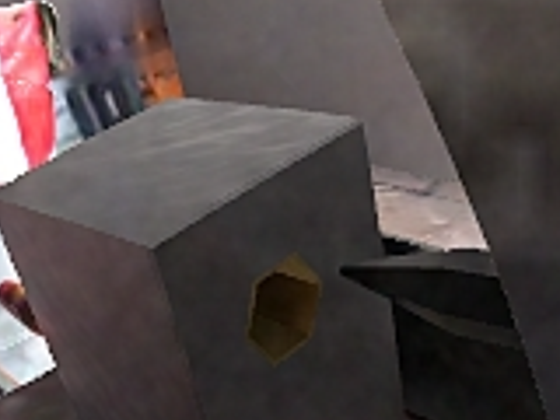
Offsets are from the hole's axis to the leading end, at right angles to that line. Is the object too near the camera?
No

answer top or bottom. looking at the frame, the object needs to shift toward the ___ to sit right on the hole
bottom

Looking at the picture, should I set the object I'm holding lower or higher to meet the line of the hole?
lower

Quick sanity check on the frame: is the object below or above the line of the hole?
Above

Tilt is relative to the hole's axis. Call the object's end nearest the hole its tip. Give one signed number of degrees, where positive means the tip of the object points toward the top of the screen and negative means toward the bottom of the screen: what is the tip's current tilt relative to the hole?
-6
